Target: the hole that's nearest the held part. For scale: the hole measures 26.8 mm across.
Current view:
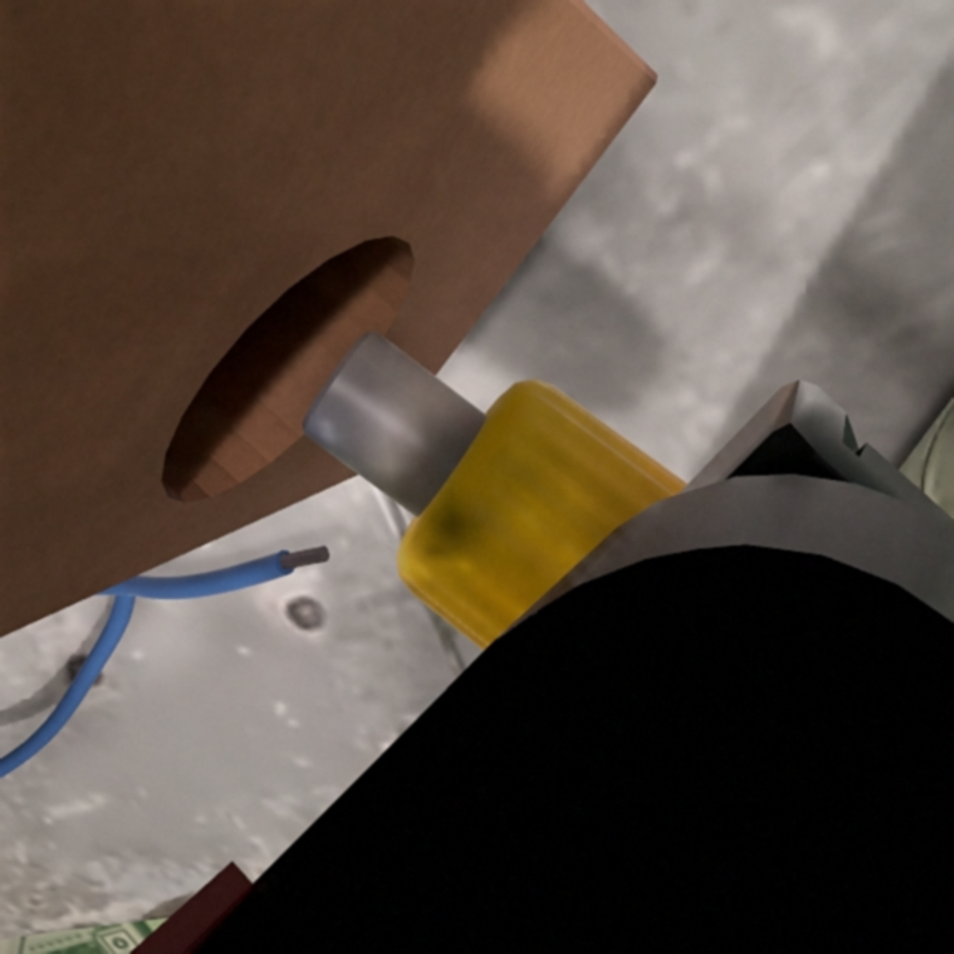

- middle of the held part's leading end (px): (332, 377)
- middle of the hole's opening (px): (295, 375)
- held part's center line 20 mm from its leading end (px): (529, 524)
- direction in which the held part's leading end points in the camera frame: [-0.80, -0.60, -0.08]
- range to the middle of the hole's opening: 8.0 cm
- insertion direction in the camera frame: [-0.74, -0.66, 0.12]
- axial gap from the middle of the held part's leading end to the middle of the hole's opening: 1 mm
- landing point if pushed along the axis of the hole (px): (319, 365)

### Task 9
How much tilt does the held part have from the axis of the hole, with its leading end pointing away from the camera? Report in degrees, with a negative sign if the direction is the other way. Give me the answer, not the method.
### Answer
-12

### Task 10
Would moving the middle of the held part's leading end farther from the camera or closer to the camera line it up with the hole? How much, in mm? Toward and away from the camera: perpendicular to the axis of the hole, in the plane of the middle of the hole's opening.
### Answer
closer, 3 mm

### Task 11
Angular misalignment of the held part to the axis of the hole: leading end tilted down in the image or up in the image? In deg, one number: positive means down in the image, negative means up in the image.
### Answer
6

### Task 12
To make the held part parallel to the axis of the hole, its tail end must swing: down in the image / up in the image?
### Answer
down

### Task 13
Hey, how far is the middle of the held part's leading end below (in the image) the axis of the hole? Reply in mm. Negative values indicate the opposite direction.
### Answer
-2

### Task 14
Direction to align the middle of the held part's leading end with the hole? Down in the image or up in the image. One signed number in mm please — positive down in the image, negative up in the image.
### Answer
2
